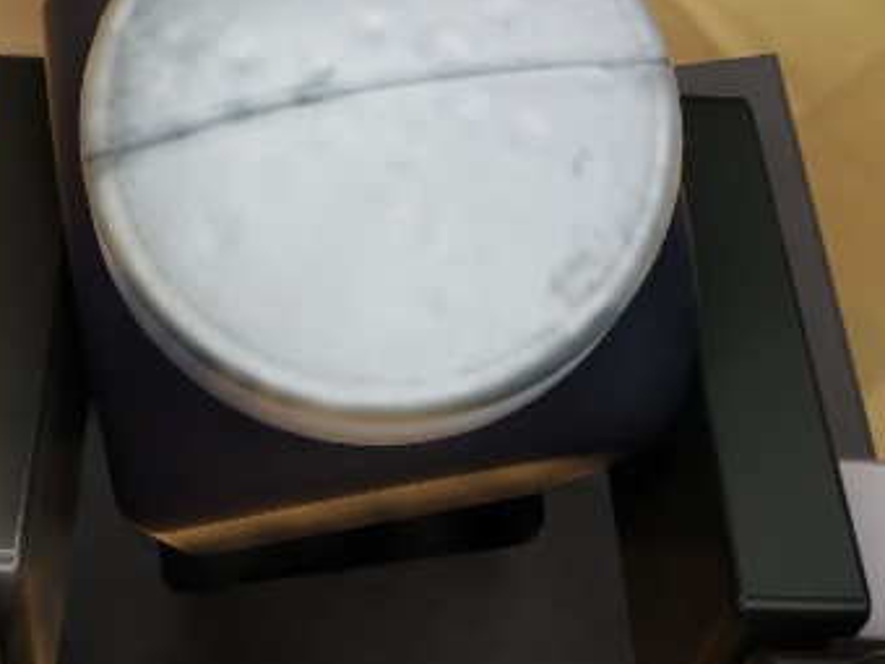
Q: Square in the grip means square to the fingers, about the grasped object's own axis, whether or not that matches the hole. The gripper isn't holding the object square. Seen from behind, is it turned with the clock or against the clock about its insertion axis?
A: It's turned against the clock.
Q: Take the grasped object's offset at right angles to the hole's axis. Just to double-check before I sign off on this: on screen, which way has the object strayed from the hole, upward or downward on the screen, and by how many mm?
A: Upward, 2 mm
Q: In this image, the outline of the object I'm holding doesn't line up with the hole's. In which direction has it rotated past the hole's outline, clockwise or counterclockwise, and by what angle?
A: Counterclockwise, 3°.
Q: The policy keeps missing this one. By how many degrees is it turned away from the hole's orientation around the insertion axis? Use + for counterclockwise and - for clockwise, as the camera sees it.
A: 3°
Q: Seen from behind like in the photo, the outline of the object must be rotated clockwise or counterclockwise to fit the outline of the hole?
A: clockwise
